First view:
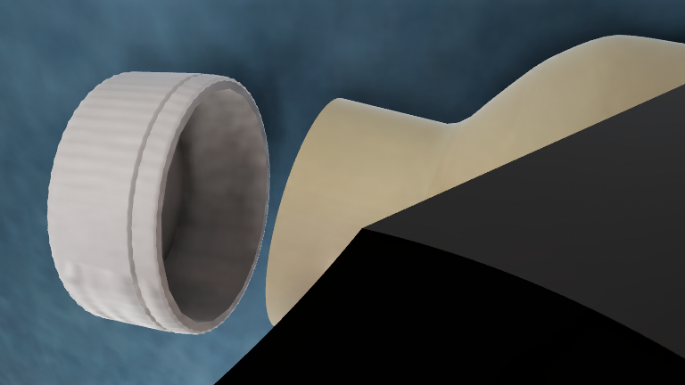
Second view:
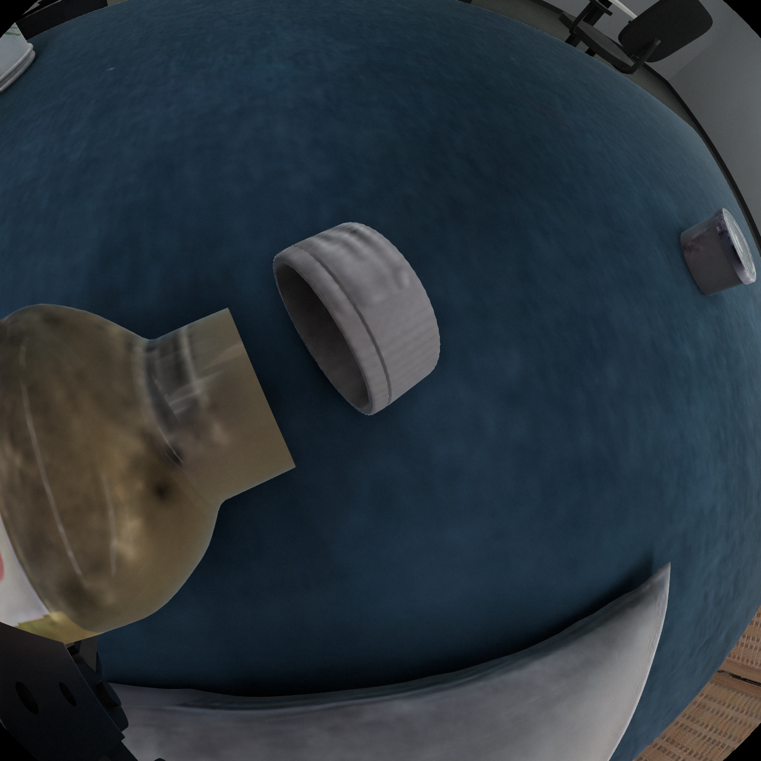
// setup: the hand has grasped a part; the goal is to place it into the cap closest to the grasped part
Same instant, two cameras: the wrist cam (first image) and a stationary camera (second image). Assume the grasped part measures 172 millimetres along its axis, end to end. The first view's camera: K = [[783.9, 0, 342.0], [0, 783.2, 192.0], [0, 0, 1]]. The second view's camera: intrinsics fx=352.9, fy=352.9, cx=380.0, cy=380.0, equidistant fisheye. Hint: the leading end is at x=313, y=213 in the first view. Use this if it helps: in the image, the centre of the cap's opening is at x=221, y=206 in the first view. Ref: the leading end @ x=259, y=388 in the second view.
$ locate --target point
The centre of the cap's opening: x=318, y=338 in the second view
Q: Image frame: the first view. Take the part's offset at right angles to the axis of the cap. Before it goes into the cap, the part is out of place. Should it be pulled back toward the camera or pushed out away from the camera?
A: Pushed out

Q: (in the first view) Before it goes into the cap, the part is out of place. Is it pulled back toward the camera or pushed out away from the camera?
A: Pulled back
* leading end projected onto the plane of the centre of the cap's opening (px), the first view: x=212, y=201

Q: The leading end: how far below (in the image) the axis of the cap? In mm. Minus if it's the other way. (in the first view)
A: -1
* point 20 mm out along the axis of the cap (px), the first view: x=342, y=220
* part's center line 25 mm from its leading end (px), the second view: x=152, y=437
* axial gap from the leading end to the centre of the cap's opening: 17 mm
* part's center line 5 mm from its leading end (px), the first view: x=345, y=222
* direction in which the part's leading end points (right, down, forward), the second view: [0.85, -0.39, 0.34]

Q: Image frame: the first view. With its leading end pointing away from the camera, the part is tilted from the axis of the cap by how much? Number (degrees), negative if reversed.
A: -4

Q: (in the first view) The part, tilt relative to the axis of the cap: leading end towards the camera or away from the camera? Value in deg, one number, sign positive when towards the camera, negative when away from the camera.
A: 4
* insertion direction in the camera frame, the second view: [0.79, -0.54, 0.29]
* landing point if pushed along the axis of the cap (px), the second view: x=326, y=345

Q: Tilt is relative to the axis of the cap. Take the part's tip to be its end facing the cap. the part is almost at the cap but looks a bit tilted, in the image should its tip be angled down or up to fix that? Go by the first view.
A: its tip should be angled down.
